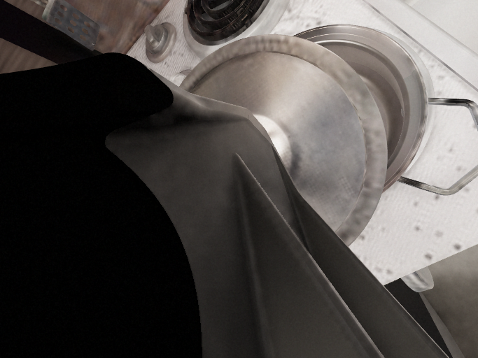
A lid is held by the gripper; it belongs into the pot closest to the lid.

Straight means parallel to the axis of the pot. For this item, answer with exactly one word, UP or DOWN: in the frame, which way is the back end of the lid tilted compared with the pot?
DOWN
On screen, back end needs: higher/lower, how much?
Higher, 12.5°
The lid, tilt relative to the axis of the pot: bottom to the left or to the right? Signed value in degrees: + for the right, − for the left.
-7.6
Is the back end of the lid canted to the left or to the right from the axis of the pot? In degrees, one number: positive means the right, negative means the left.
+7.6
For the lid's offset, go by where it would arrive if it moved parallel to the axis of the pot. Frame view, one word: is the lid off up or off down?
down
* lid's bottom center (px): [253, 158]
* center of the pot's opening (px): [306, 115]
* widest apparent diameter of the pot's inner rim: 202 px
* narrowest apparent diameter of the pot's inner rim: 172 px
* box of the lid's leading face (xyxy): [160, 35, 387, 274]
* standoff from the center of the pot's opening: 29 mm
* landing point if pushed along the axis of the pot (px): [281, 168]
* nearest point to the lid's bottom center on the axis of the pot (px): [286, 88]
